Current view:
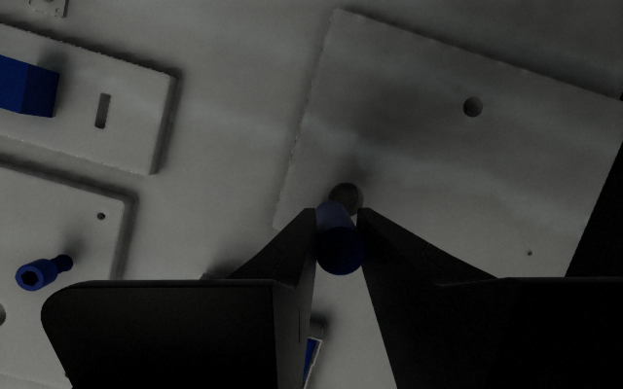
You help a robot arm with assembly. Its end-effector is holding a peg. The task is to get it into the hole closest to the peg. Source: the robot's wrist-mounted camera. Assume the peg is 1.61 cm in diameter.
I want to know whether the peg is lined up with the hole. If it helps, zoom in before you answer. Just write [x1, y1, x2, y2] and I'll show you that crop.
[270, 150, 380, 260]
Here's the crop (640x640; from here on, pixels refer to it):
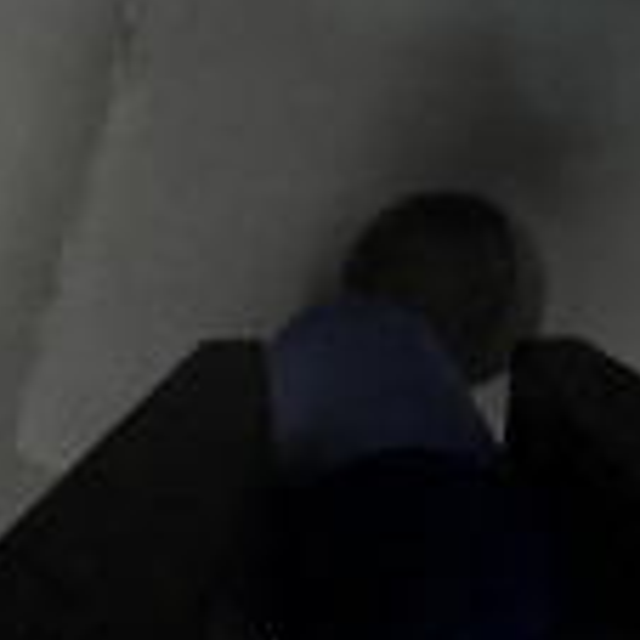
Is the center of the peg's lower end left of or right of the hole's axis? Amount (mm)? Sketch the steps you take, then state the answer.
Leading end at (354, 391), hole at (445, 292)
Gap along the axis ≈ 3.3 mm
Pushed straight in, it lands at (351, 383)
Its miss has a component of 93.3 px left
Scale that way ≈ 12.02 px/mm
Offset = 93.3 / 12.02 = 7.8 mm
Answer: Left, 7.8 mm
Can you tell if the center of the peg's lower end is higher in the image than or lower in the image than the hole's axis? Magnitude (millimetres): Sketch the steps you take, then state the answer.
Leading end at (354, 391), hole at (445, 292)
Gap along the axis ≈ 3.3 mm
Pushed straight in, it lands at (351, 383)
Its miss has a component of 90.7 px down in the image
Scale that way ≈ 11.84 px/mm
Offset = 90.7 / 11.84 = 7.7 mm
Answer: Lower, 7.7 mm
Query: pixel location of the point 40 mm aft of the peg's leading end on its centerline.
(398, 543)
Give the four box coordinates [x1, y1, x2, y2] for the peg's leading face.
[256, 295, 452, 486]
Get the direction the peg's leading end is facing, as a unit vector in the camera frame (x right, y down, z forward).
[0.00, -0.15, 0.99]
